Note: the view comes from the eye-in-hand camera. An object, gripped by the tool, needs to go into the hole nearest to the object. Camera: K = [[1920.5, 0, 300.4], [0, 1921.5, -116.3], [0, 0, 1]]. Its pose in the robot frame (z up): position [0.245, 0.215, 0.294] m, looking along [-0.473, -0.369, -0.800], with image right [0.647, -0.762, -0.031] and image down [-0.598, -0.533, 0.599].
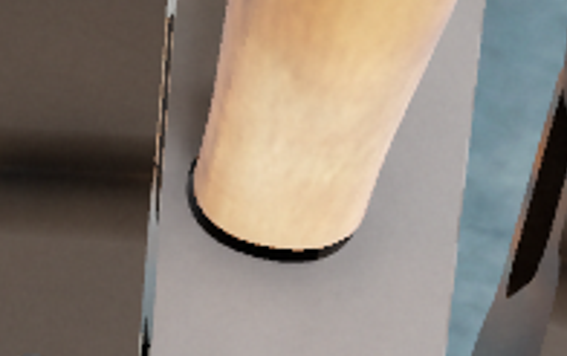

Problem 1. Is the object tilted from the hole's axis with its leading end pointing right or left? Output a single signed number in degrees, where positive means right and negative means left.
9

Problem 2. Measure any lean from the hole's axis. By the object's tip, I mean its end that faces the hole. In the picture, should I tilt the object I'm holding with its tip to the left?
Yes

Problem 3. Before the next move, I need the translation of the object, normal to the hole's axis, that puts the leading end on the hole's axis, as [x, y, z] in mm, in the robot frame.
[0.0, 0.0, 0.0]

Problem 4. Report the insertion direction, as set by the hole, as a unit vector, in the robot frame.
[-0.79, -0.34, -0.50]

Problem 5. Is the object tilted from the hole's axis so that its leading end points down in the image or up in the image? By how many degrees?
Down, 3°

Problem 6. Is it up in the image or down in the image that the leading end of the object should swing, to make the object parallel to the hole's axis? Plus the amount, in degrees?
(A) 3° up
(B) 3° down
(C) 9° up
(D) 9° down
A

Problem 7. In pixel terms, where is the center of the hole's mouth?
[273, 196]

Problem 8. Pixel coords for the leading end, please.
[280, 190]

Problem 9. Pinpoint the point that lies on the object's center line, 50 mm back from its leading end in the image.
[304, 95]

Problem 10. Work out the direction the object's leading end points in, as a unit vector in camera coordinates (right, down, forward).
[-0.08, 0.41, 0.91]

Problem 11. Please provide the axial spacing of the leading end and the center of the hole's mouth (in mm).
5.0 mm

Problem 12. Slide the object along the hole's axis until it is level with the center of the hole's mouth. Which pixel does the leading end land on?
[273, 196]

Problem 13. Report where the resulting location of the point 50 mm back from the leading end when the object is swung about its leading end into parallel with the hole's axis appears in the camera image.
[360, 114]
